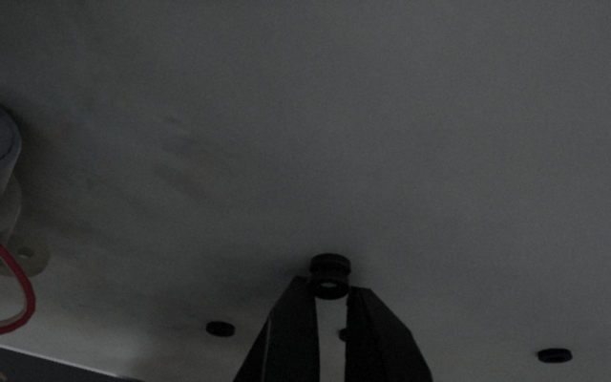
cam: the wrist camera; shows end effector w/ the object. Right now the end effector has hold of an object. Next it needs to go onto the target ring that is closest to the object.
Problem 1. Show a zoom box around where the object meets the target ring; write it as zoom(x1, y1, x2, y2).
zoom(280, 220, 380, 320)
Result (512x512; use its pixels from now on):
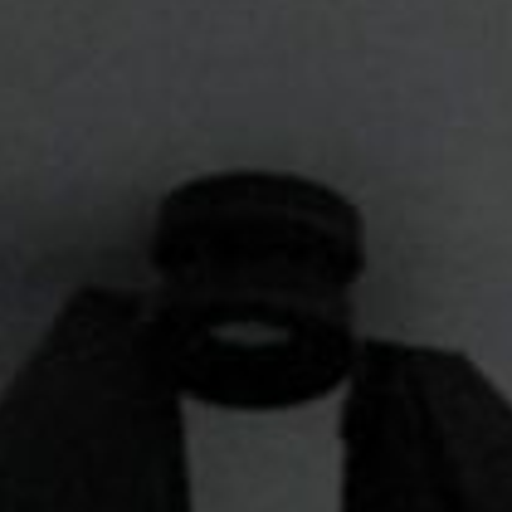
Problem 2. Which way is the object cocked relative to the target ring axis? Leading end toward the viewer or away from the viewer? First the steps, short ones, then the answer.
If it were straight, the object would be seen about 65° from end-on
It's seen about 58° from end-on
Its tail end leans 65 - 58 = 7° toward the viewer, so its leading end points away from the viewer
Answer: Away
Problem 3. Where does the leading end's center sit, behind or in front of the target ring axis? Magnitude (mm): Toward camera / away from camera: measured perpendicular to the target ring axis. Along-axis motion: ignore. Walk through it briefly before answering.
Leading end at (250, 314), target ring at (256, 263)
Gap along the axis ≈ 1.7 mm
Pushed straight on, it lands at (252, 278)
Its miss has a component of 16.1 px away from the viewer
Scale that way ≈ 10.26 px/mm
Offset = 16.1 / 10.26 = 1.6 mm
Answer: 1.6 mm behind
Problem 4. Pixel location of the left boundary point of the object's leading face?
(143, 309)
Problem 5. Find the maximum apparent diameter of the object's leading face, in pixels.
215
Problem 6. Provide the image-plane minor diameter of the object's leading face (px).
117
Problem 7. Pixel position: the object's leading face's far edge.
(248, 371)
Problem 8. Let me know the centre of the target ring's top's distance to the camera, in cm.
9.2 cm
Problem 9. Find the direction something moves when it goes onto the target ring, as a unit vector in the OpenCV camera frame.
[0.08, -0.78, 0.62]
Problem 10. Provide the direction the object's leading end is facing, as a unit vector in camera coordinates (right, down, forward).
[0.06, -0.71, 0.71]
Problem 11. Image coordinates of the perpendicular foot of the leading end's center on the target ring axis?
(255, 299)
